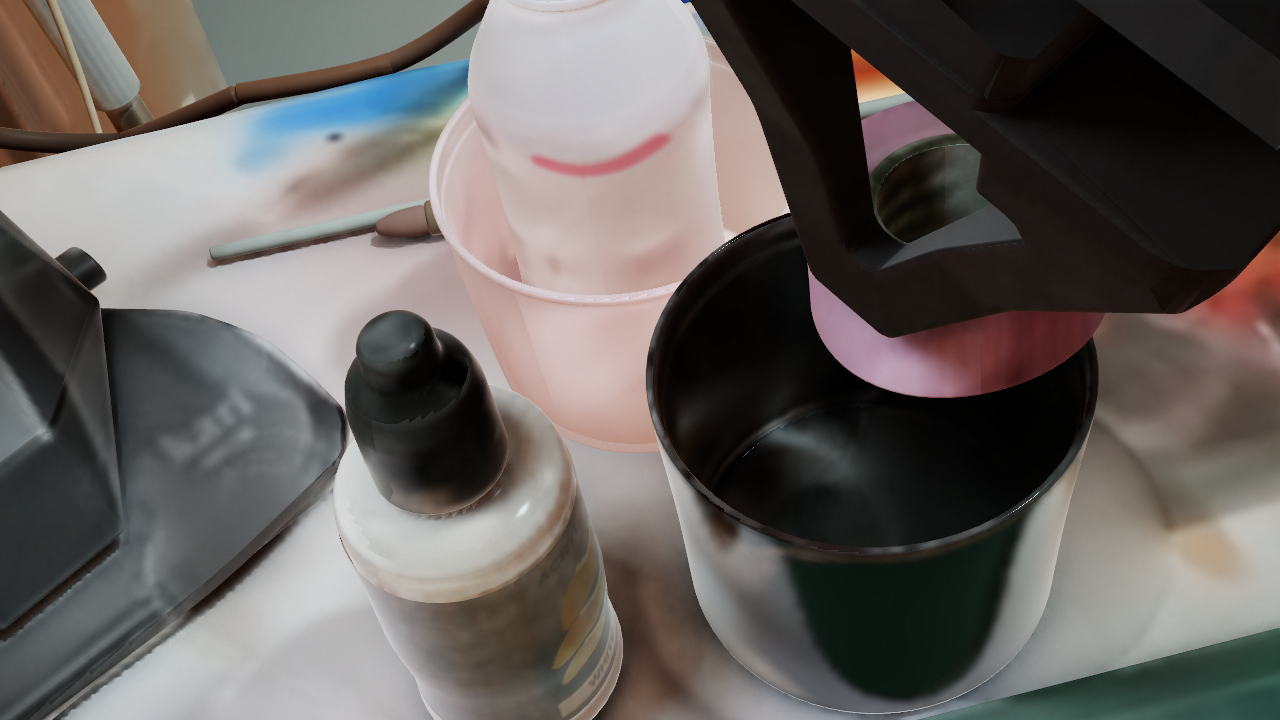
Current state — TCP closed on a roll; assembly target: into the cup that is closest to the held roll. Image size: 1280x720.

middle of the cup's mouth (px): [867, 360]
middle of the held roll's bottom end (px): [956, 289]
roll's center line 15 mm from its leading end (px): [951, 211]
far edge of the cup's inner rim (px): [875, 204]
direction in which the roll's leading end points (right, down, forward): [0.19, 0.67, 0.72]
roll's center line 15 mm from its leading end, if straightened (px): [960, 216]
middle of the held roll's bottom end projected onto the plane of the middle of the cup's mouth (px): [953, 322]

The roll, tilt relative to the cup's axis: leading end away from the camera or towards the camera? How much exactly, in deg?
towards, 4°

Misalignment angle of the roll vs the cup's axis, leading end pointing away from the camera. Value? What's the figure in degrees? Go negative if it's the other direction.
-4

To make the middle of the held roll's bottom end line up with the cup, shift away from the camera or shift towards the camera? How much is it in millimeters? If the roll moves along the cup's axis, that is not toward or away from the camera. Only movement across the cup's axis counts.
towards, 7.6 mm

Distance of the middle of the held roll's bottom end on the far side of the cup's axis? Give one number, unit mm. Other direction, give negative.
7.6

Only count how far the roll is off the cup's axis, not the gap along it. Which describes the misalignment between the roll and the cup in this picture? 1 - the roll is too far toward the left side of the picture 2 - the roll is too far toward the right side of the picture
2

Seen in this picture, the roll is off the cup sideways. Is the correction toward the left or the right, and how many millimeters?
Toward the left, 12.3 mm

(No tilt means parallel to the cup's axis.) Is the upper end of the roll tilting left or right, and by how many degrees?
Left, 5 degrees
